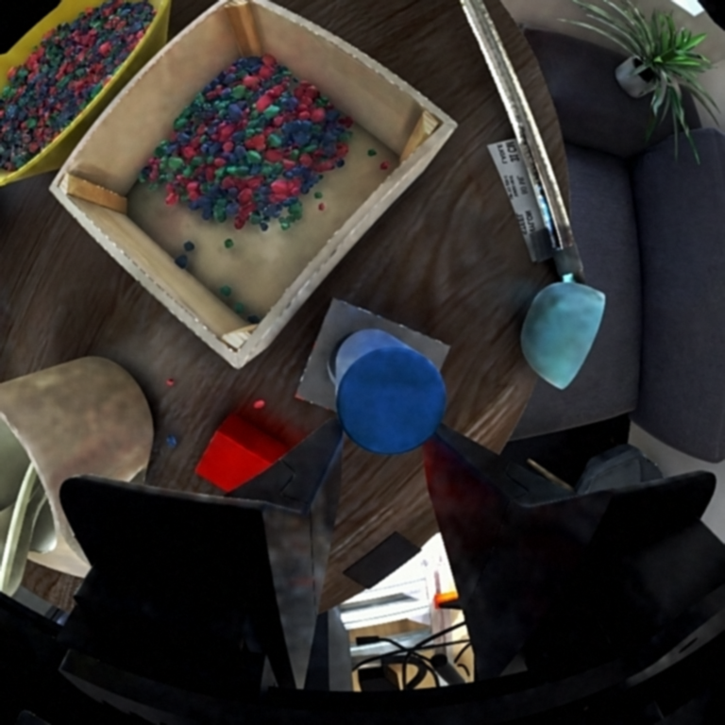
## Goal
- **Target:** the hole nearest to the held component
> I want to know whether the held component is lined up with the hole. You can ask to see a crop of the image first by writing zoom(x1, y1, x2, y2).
zoom(290, 280, 450, 440)
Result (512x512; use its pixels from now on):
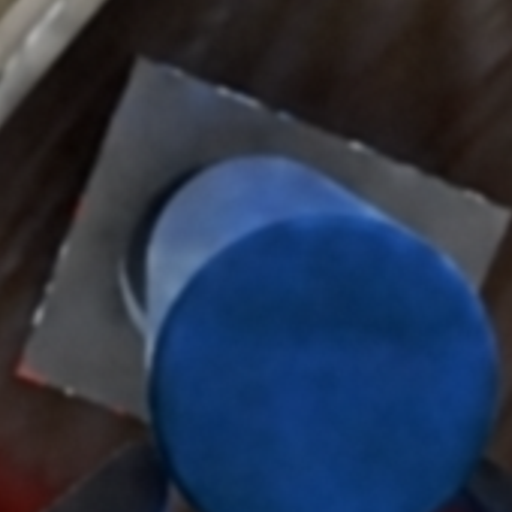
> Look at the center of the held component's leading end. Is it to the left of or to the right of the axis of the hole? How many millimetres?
Right, 3.0 mm
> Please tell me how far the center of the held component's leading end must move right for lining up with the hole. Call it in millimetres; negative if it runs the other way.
-3.0
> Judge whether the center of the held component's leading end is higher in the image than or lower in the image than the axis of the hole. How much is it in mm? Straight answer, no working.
Higher, 1.9 mm
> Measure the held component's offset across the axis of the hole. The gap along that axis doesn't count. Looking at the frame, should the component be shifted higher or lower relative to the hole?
Lower
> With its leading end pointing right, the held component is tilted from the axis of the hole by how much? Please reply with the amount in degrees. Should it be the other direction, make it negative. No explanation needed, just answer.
0.3
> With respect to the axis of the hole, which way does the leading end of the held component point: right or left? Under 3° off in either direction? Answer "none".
none
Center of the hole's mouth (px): [230, 271]
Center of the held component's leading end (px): [258, 268]
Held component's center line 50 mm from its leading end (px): [313, 362]
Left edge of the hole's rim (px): [120, 272]
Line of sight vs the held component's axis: 11.2°
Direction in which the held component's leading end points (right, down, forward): [-0.07, -0.16, 0.98]
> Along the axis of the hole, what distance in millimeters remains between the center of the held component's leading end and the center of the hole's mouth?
Unclear when looking along the axis: about 0 to 12 mm. A look from the side would help.
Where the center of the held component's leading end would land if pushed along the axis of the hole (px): [252, 257]
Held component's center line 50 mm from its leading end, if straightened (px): [316, 368]
